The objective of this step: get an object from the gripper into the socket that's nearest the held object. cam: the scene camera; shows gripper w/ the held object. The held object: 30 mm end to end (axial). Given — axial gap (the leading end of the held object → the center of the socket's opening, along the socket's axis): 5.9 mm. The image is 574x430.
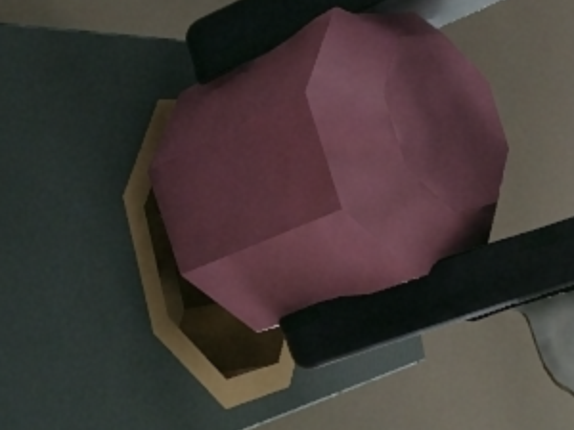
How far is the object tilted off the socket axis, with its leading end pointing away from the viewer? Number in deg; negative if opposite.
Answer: +14
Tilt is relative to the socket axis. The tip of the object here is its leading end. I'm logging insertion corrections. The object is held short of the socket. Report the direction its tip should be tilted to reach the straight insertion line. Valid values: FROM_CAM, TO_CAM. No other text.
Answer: TO_CAM
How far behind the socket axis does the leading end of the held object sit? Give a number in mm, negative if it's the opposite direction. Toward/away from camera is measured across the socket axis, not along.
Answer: -1.8
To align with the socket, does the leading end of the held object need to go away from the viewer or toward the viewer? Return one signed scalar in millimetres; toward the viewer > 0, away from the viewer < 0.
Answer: -1.8
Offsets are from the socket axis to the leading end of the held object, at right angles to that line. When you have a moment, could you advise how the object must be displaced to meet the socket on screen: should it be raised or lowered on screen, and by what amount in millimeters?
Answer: Lowered, 4.3 mm
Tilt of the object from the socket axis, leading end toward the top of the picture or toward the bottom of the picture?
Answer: Down
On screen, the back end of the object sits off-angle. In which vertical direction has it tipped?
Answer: Up
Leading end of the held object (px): [252, 207]
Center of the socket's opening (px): [227, 250]
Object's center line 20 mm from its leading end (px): [377, 152]
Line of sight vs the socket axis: 58 deg
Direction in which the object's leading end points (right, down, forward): [-0.73, 0.19, 0.66]
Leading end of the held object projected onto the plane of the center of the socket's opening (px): [210, 217]
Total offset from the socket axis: 4.6 mm
